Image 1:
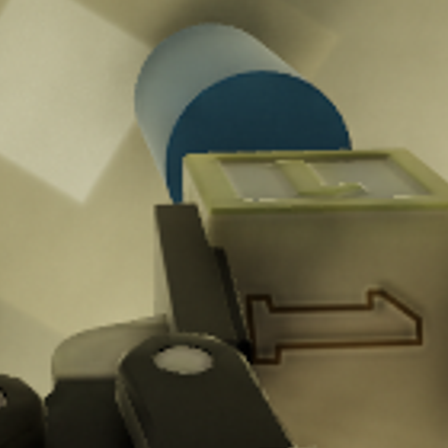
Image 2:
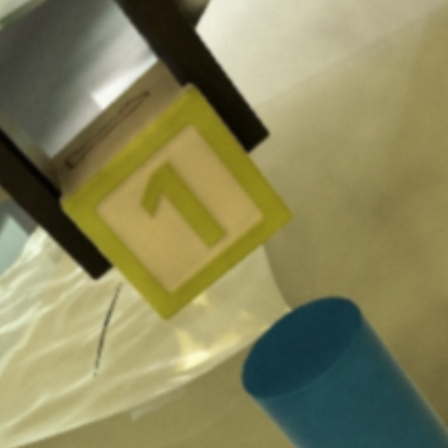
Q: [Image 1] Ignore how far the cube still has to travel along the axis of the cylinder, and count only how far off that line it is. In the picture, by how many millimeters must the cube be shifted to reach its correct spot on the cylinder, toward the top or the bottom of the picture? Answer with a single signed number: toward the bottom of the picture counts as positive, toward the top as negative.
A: -6 mm
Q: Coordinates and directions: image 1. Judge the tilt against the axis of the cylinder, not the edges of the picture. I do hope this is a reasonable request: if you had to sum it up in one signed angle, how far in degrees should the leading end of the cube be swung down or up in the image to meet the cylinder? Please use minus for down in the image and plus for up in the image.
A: +2°
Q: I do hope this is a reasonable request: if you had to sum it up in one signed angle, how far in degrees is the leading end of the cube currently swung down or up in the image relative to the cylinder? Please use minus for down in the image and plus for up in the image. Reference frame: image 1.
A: -2°
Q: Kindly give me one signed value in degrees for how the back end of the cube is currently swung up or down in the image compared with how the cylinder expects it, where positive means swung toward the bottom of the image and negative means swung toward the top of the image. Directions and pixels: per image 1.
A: -2°
